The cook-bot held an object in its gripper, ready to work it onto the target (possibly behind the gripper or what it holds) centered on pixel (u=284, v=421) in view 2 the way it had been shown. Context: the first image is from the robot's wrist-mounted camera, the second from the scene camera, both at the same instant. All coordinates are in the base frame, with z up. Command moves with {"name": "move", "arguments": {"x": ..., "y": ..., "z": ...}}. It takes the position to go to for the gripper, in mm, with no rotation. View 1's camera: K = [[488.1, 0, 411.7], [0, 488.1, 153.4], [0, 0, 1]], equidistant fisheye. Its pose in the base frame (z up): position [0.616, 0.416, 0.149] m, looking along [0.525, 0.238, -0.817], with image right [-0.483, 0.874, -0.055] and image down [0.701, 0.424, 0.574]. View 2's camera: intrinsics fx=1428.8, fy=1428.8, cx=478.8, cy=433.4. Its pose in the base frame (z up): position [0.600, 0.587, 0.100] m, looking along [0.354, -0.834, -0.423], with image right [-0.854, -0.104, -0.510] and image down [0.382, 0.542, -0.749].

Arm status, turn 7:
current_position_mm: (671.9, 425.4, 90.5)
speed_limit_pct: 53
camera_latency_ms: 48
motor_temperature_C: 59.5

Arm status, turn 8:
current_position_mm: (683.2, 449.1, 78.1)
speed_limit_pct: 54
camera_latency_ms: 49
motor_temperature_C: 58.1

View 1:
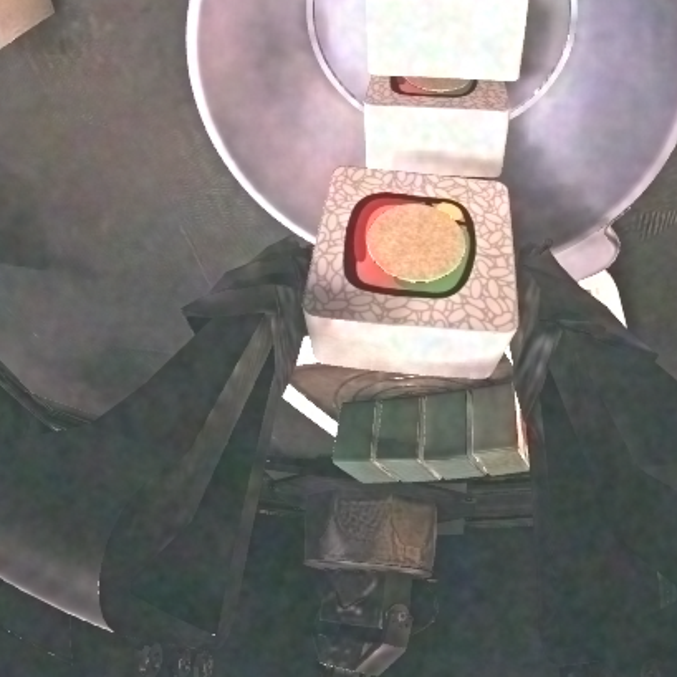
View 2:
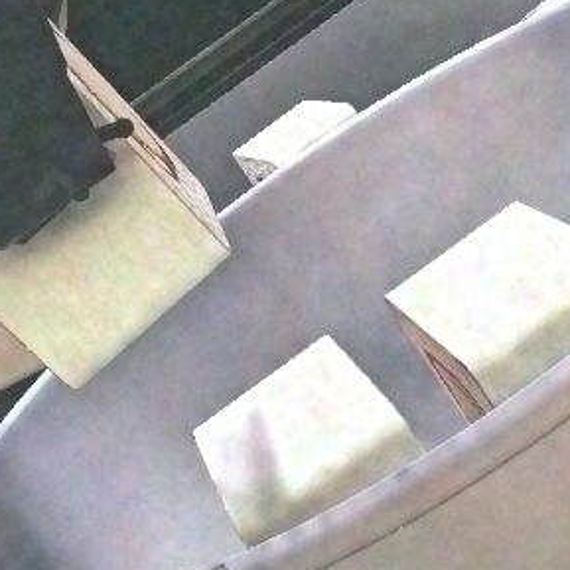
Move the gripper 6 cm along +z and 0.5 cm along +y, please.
{"name": "move", "arguments": {"x": 683.2, "y": 454.1, "z": 138.1}}
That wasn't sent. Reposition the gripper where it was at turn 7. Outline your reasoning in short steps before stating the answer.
Now at (683.2, 449.1, 78.1)
Move by (-11.3, -23.7, 12.4)
x: 683.2 - 11.3 = 671.9
y: 449.1 - 23.7 = 425.4
z: 78.1 + 12.4 = 90.5
Final answer: {"name": "move", "arguments": {"x": 671.9, "y": 425.4, "z": 90.5}}
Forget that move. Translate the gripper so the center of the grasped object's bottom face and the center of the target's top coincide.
{"name": "move", "arguments": {"x": 689.3, "y": 456.4, "z": 71.7}}
